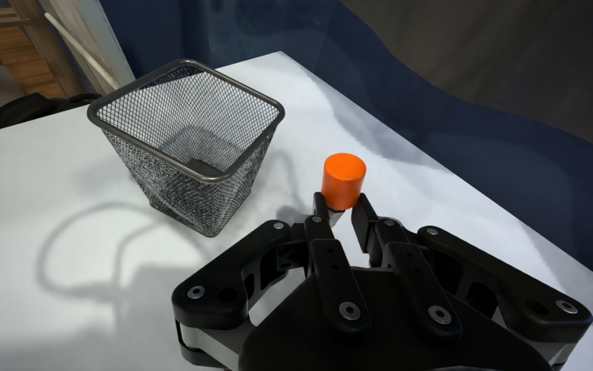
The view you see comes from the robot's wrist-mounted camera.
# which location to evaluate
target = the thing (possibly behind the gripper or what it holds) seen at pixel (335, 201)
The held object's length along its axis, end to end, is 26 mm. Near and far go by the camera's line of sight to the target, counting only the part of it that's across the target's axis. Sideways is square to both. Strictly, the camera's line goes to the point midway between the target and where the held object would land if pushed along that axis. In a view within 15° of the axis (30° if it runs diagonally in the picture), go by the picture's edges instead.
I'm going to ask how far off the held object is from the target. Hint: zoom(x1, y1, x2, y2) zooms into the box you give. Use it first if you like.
zoom(290, 150, 390, 250)
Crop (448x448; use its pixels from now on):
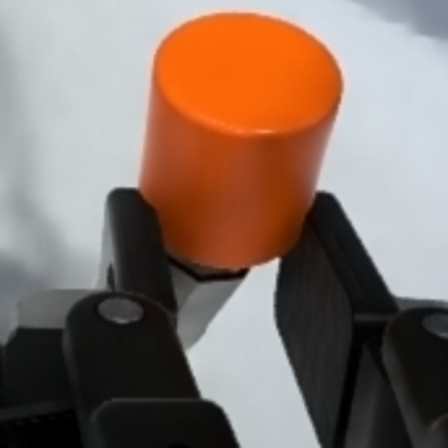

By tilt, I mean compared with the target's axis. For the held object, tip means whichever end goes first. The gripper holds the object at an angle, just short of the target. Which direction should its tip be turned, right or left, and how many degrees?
Left, 15.5 degrees

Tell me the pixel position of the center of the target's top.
(203, 228)

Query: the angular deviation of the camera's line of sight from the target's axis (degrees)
40.3

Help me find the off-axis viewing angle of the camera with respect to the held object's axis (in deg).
43.6

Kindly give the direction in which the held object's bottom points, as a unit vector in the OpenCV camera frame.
[-0.02, 0.71, 0.71]

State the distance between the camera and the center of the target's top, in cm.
17.5 cm

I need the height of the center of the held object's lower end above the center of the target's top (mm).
6.1

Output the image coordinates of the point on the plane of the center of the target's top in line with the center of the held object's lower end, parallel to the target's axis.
(205, 229)
